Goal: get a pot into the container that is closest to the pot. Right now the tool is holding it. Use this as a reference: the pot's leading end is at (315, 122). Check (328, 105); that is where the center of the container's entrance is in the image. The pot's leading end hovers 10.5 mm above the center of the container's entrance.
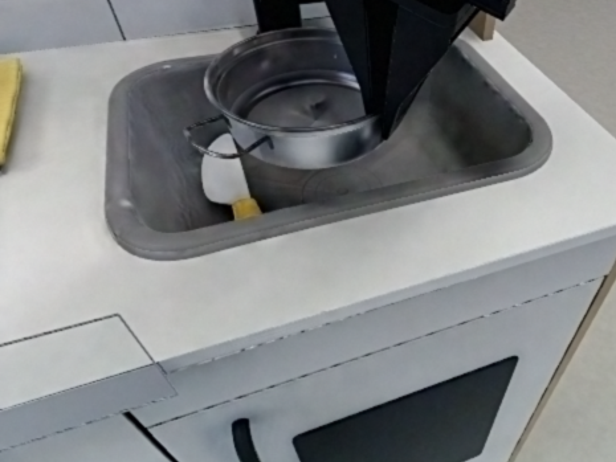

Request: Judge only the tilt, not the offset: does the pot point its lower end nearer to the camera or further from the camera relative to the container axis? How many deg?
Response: 1° further
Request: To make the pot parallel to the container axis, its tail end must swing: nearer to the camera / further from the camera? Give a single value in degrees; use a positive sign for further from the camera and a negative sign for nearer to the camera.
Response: 1
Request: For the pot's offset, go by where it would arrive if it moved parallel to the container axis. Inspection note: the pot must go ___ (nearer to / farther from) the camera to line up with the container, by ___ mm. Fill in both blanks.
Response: Farther from, 33.3 mm
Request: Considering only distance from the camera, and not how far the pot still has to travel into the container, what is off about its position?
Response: It is too close to the camera
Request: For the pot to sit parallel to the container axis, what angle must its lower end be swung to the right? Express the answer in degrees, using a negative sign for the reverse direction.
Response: 0
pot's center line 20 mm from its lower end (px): (311, 89)
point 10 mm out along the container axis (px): (326, 90)
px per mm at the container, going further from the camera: 0.9
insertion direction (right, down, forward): [-0.05, 0.68, 0.73]
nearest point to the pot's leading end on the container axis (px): (326, 89)
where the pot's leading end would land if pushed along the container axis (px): (317, 138)
